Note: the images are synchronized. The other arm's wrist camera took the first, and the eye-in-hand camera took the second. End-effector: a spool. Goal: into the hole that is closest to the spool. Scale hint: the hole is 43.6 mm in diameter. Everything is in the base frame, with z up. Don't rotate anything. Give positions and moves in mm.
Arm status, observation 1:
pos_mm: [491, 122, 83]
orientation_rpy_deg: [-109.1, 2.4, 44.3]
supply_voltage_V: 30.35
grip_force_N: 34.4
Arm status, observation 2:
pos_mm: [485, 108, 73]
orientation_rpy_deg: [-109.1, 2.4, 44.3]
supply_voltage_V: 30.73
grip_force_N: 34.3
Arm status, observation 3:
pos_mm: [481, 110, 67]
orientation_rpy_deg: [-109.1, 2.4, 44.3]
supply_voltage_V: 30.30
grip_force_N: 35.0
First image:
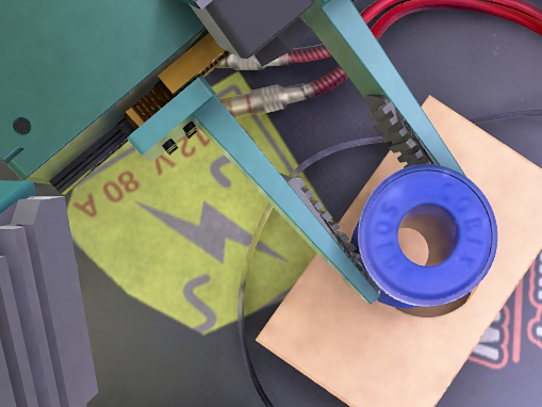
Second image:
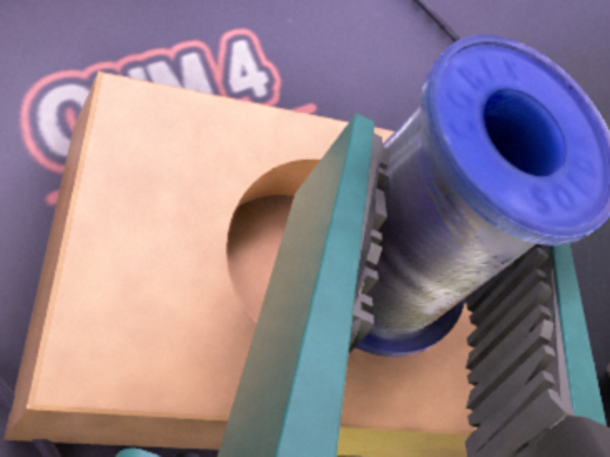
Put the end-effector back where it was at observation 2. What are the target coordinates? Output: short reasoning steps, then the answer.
Now at [481, 110, 67]
Move by [4, -2, 6]
x: 481 + 4 = 485
y: 110 - 2 = 108
z: 67 + 6 = 73
Final answer: [485, 108, 73]

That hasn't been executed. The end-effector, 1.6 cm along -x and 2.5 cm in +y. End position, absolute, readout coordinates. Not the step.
[465, 135, 67]
